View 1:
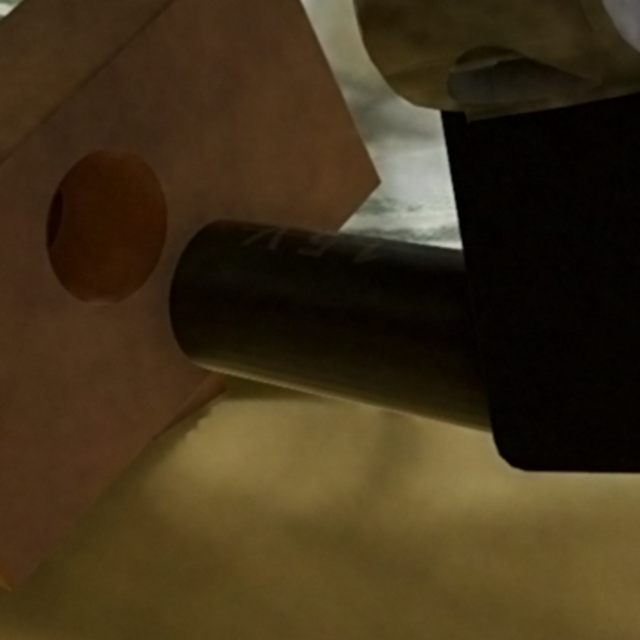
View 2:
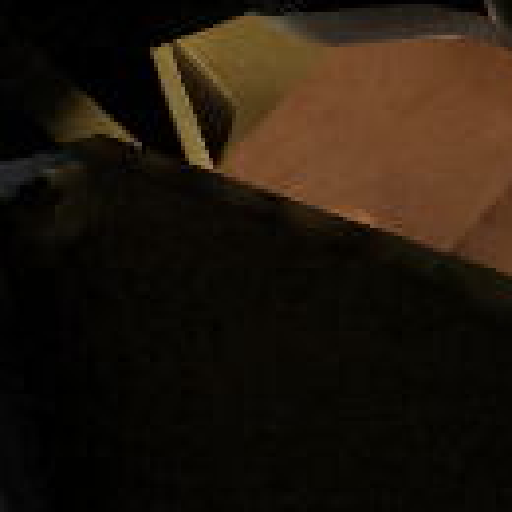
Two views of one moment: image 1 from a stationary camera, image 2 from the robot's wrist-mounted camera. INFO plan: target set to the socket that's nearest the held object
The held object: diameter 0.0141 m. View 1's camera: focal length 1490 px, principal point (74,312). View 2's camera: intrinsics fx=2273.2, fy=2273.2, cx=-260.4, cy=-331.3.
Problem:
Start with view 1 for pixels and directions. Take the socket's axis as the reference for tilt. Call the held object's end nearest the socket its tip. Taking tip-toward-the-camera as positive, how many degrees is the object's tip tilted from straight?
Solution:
6 degrees
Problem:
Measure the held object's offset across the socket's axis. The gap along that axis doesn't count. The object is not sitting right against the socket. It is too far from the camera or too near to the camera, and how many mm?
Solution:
Too far from the camera, by 4.8 mm.
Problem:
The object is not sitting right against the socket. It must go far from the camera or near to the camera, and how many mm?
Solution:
Near to the camera, by 4.8 mm.
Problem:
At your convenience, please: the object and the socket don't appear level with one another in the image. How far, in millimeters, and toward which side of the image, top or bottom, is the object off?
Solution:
Toward the bottom, 4.1 mm
